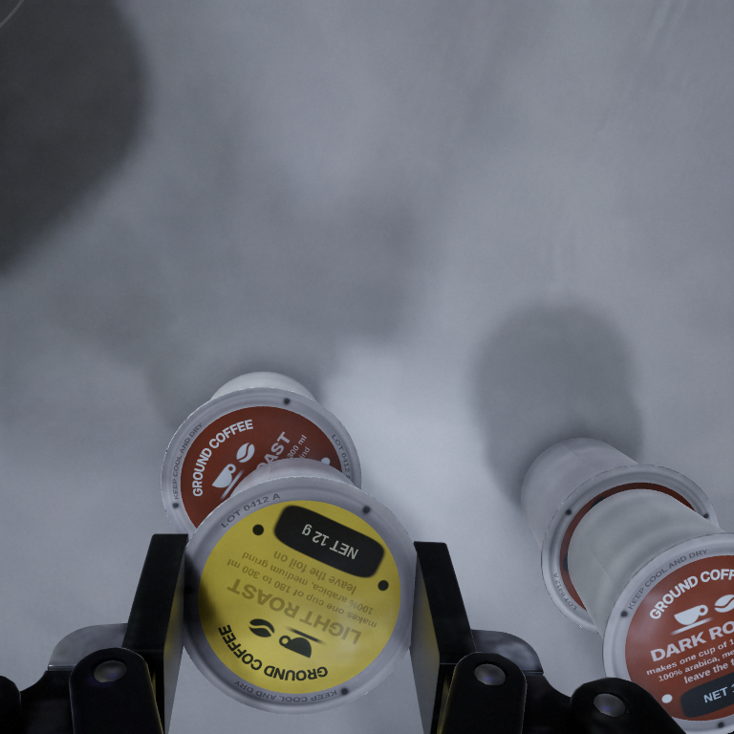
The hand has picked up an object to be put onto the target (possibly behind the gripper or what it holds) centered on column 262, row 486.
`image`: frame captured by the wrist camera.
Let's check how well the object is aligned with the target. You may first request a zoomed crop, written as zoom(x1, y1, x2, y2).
zoom(80, 340, 440, 700)
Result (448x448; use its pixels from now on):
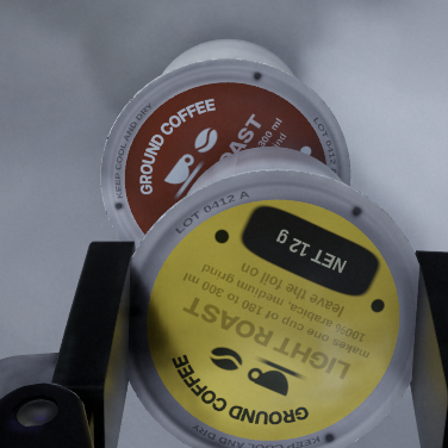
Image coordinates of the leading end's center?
(268, 234)
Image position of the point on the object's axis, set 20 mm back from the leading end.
(270, 268)
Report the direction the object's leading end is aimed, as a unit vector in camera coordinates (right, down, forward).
[-0.10, -0.13, 0.99]
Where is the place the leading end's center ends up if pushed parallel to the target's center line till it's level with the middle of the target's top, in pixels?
(268, 229)
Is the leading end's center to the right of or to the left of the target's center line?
right
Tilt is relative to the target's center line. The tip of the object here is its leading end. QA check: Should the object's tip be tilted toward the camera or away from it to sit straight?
The tip should be tilted 6° toward the camera.
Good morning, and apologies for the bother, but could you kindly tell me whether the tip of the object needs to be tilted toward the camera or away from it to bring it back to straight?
Toward
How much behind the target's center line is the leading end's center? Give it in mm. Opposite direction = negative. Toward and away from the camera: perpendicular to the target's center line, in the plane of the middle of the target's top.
10.7
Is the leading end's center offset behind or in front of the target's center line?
behind
